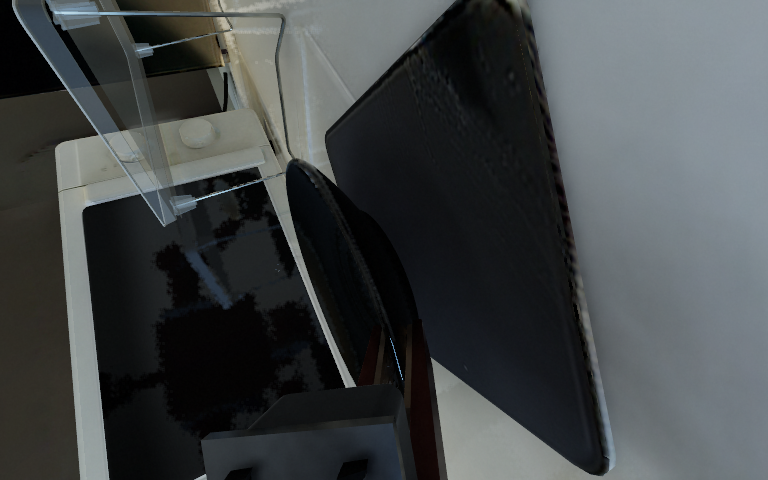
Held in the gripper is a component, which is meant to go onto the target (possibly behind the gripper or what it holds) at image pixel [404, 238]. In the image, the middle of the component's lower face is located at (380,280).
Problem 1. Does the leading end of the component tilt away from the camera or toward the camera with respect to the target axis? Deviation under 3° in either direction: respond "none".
none
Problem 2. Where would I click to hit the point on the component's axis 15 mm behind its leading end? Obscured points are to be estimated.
(356,290)
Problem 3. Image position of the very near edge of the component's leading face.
(406,274)
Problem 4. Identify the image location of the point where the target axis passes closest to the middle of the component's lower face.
(383,245)
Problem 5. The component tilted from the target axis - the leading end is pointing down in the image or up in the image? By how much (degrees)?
1° up
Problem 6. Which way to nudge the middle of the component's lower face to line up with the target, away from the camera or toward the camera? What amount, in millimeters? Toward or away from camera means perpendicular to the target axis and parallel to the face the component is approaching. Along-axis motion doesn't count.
27 mm toward
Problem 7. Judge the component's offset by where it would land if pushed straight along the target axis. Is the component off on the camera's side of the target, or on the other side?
the other side
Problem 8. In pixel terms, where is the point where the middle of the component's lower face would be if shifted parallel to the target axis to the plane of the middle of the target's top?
(398,272)
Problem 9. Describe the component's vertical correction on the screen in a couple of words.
Move it up
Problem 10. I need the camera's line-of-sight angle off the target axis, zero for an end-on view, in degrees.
67
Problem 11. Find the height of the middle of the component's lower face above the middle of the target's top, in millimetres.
12
